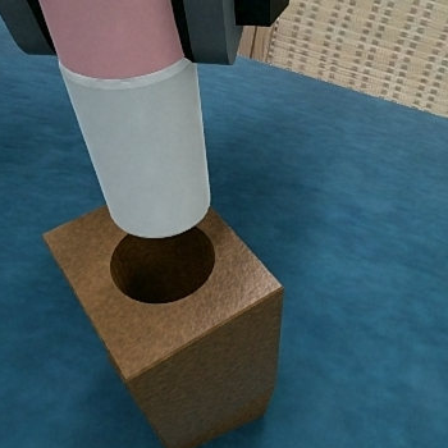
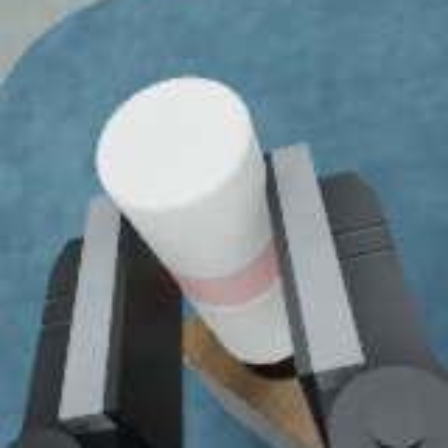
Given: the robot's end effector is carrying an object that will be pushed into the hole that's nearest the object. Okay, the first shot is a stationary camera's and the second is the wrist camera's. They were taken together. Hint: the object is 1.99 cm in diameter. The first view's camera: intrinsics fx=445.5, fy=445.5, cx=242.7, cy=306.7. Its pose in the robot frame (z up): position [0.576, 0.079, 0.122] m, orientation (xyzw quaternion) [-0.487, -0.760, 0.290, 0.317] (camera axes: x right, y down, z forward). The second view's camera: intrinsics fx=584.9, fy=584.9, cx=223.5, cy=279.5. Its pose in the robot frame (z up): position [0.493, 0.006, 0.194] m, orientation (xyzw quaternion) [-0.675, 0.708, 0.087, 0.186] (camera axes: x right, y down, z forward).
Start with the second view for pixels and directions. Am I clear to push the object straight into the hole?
Not yet. Tilt the object's tail end 5 degrees away from the camera, pivoting on its leading end. Move the object 2.2 mm right and 2.7 mm away from the camera. Then slide it straight in.
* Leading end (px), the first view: (161, 205)
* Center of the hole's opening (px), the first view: (162, 259)
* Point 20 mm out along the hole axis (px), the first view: (142, 192)
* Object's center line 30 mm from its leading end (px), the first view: (125, 46)
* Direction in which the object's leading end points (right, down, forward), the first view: [0.02, 0.59, 0.81]
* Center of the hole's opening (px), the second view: (281, 331)
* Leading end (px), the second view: (264, 319)
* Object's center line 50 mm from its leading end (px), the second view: (194, 184)
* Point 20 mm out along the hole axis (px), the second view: (263, 290)
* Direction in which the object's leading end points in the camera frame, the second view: [0.25, 0.42, 0.87]
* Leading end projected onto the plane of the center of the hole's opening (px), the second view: (277, 345)
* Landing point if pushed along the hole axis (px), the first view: (172, 249)
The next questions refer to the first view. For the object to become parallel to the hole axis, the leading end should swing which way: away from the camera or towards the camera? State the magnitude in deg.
Away, 4 degrees
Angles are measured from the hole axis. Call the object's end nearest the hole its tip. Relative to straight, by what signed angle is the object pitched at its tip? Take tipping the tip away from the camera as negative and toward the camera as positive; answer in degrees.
+4°
